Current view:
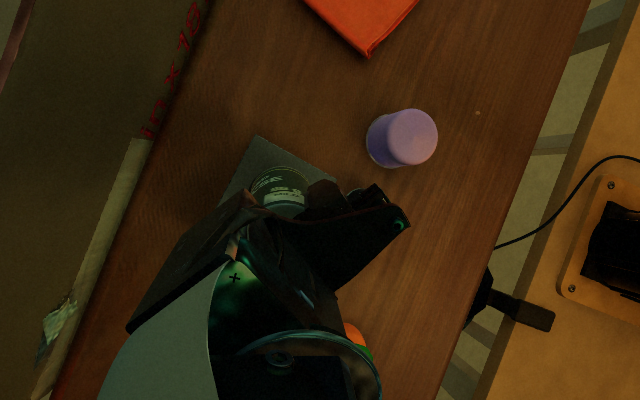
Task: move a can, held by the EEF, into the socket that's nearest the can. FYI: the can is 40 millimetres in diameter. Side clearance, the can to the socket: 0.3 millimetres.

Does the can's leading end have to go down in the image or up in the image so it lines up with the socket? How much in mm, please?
2 mm down
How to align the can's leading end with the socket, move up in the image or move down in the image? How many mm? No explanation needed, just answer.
2 mm down
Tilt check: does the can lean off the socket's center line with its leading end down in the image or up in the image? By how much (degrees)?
14° up
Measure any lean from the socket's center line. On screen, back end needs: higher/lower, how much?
Higher, 14°
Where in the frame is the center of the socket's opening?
(276, 196)
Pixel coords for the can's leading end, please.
(281, 196)
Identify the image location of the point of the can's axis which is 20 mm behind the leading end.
(282, 205)
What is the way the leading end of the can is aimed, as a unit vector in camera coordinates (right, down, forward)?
[-0.12, -0.31, 0.94]
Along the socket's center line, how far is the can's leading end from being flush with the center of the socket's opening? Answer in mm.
Hard to tell when looking along the axis: roughly 15 to 42 mm. A side view would settle it.
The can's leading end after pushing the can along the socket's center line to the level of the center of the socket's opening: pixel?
(277, 194)
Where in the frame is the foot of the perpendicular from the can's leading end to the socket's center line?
(280, 199)
